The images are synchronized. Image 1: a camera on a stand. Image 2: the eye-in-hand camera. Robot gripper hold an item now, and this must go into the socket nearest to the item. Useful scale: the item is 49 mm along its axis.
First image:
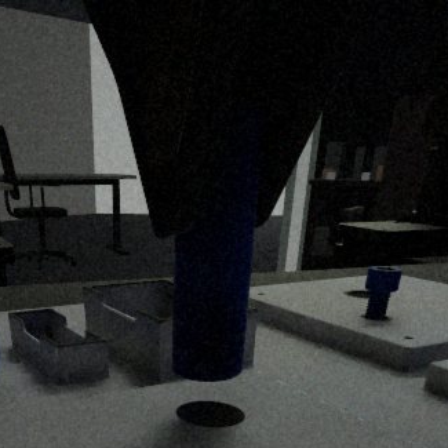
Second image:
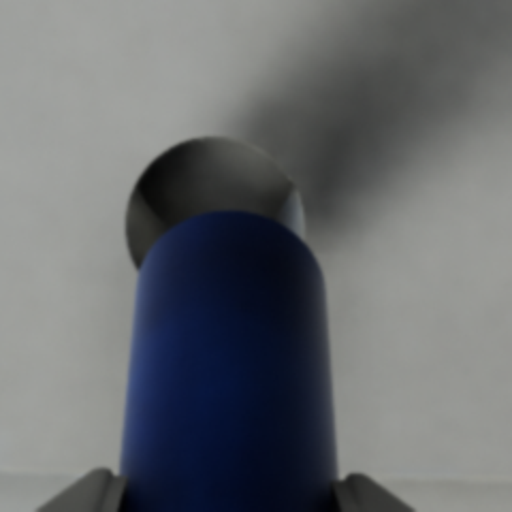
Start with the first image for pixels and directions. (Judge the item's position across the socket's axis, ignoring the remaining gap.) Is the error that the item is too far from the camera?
No
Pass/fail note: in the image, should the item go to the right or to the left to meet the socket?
To the right
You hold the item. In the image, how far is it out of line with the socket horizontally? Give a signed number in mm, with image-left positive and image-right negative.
+2 mm
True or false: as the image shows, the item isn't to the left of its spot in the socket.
False
